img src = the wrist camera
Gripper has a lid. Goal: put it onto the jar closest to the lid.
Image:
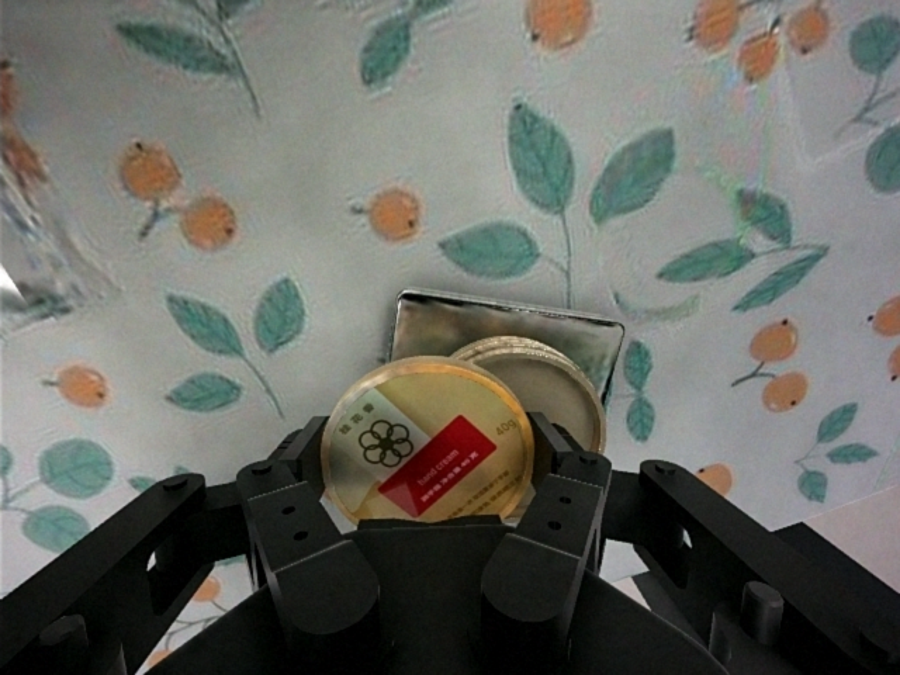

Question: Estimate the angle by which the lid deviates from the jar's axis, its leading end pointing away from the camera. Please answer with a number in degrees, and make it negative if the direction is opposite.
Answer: -3
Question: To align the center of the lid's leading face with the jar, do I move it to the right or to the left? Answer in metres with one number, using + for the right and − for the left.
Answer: 0.0313
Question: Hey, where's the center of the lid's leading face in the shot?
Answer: (429, 451)
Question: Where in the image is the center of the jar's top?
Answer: (514, 443)
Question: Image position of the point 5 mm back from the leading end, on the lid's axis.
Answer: (429, 460)
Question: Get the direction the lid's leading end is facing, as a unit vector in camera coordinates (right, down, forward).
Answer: [-0.06, -0.29, 0.95]
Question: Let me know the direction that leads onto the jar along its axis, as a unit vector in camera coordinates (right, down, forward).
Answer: [-0.05, -0.24, 0.97]
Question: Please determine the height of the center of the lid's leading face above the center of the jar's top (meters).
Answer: 0.0033
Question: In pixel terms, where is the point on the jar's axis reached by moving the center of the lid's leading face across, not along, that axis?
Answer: (516, 447)
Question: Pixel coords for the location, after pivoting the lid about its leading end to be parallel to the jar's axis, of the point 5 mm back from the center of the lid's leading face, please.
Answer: (429, 459)
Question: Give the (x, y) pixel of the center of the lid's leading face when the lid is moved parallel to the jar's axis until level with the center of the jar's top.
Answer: (429, 447)
